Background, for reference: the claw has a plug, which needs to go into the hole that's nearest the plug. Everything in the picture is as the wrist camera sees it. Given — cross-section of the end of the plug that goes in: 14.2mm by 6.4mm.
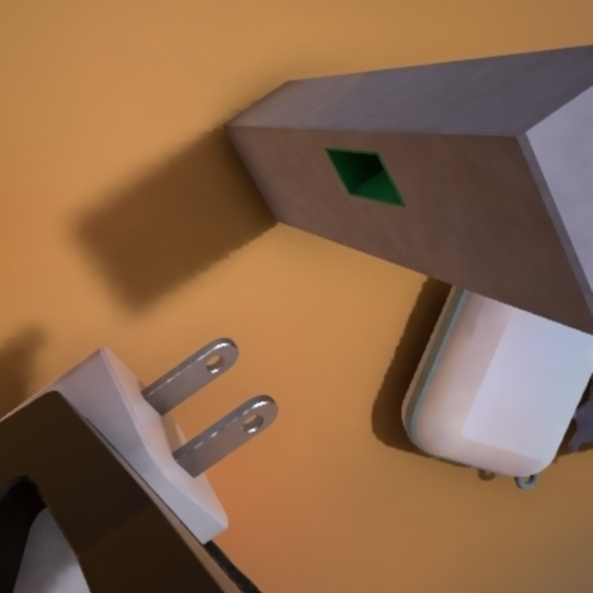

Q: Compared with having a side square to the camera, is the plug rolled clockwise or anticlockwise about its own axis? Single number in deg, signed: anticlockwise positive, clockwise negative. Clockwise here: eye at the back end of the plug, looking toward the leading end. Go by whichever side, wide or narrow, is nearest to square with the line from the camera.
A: 36

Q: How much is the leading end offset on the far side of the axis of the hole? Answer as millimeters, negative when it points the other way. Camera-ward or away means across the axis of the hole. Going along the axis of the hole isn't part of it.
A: -6.7

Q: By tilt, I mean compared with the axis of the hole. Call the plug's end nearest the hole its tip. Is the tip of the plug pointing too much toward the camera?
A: Yes

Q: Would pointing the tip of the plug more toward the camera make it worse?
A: Yes

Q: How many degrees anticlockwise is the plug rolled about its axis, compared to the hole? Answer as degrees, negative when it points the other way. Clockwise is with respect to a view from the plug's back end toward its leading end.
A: -26

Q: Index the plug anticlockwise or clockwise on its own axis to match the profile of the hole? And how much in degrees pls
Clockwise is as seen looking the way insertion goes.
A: 26 deg anticlockwise

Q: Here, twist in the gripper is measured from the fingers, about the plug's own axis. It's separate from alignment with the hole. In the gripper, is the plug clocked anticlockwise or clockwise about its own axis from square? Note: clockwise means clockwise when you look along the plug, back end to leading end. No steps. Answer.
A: Clockwise
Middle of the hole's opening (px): (362, 175)
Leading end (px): (254, 372)
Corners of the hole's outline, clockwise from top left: (327, 150), (377, 154), (401, 204), (349, 193)
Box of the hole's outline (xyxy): [327, 150, 401, 204]
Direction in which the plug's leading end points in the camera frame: [0.81, -0.58, -0.06]
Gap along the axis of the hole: 33.6 mm
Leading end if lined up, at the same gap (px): (193, 291)
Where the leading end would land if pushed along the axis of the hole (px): (435, 245)
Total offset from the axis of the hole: 16.9 mm
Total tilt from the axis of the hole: 7 deg
